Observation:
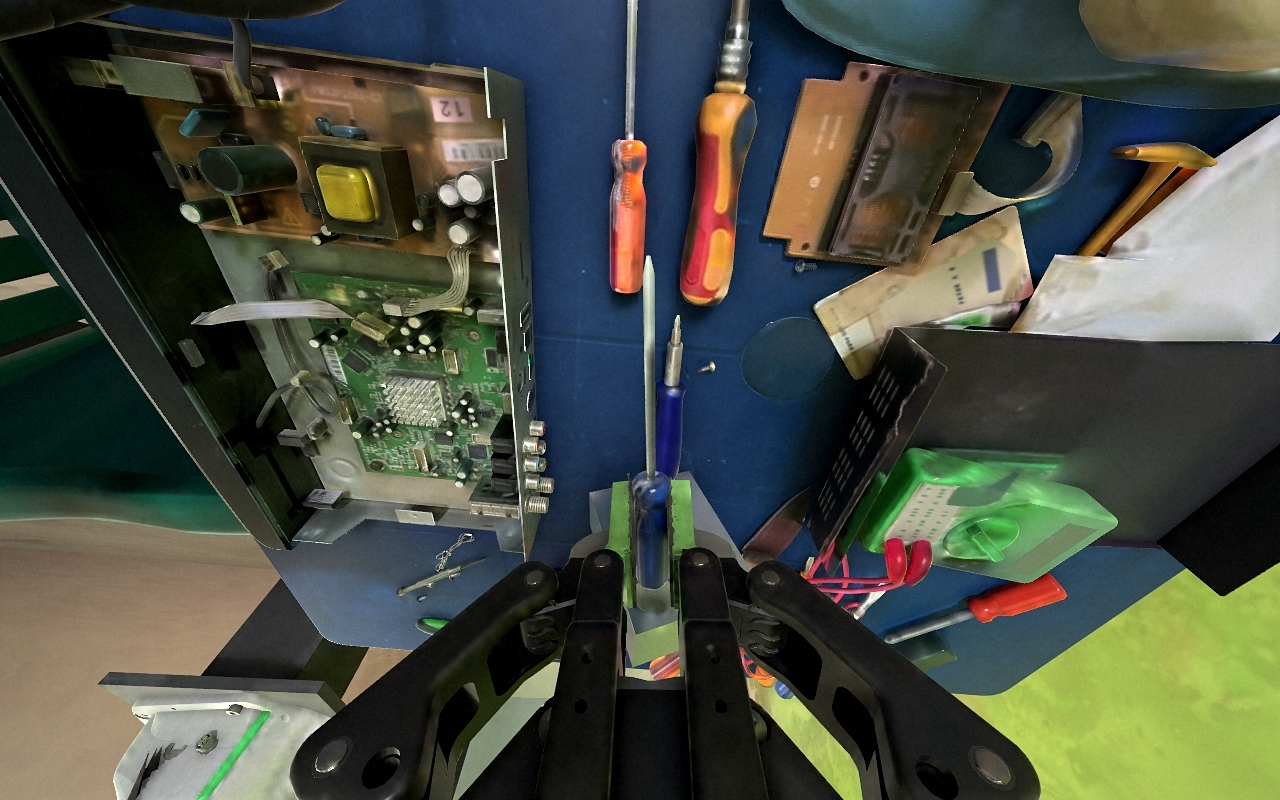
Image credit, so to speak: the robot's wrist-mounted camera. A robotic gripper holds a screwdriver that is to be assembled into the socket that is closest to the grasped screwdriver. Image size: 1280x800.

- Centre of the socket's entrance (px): [653, 593]
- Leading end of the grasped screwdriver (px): [652, 577]
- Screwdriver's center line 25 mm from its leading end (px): [651, 540]
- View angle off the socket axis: 30 deg
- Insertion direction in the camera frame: [-0.05, 0.83, 0.56]
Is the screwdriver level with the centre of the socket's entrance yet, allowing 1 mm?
No
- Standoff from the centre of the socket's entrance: 18 mm
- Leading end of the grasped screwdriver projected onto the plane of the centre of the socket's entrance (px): [649, 599]
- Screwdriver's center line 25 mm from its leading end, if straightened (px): [656, 541]
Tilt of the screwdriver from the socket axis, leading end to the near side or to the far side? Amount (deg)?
0 deg
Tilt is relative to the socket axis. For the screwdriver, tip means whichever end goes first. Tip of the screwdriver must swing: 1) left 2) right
1
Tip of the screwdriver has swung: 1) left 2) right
2
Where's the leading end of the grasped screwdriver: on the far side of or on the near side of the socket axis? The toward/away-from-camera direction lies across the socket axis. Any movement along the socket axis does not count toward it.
Near side
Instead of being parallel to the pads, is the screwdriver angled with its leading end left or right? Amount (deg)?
0 deg
